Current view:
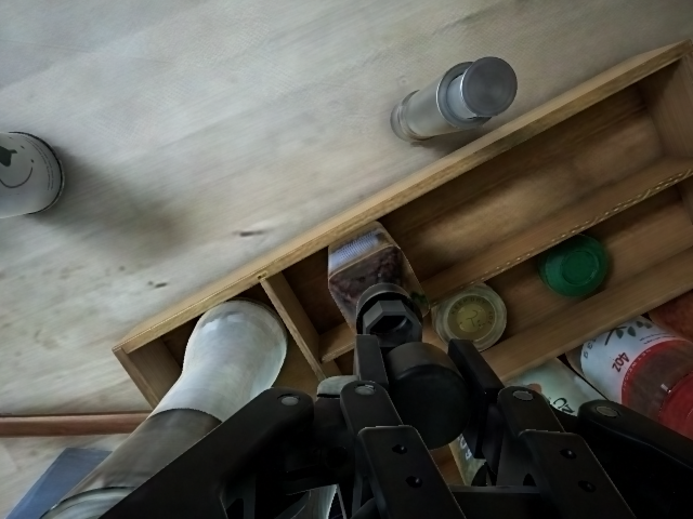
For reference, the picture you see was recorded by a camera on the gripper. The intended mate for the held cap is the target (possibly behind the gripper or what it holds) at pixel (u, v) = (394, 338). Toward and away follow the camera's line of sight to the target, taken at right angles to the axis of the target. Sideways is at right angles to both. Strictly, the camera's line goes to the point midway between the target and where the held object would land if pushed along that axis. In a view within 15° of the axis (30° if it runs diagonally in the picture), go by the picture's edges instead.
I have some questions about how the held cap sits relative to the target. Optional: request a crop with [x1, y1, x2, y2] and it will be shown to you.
[370, 280, 550, 460]
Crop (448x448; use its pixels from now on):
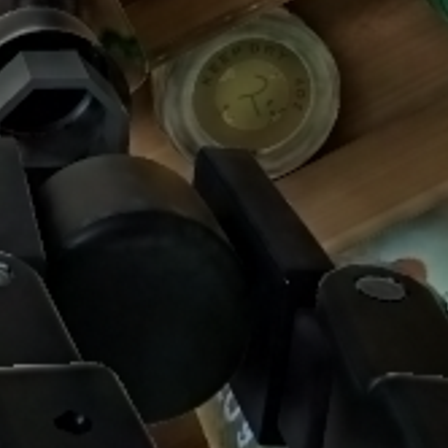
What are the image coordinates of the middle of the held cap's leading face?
(112, 251)
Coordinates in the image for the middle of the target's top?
(59, 146)
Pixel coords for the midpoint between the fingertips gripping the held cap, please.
(96, 206)
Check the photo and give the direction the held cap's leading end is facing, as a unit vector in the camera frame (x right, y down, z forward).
[-0.04, -0.22, 0.97]
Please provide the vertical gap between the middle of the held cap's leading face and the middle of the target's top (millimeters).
22.7 mm
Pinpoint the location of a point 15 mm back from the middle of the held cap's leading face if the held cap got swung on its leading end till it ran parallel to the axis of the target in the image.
(135, 309)
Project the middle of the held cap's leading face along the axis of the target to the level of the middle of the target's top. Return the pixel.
(85, 181)
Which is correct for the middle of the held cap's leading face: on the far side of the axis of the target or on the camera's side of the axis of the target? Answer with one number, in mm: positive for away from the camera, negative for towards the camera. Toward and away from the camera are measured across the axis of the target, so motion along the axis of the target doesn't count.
+6.6
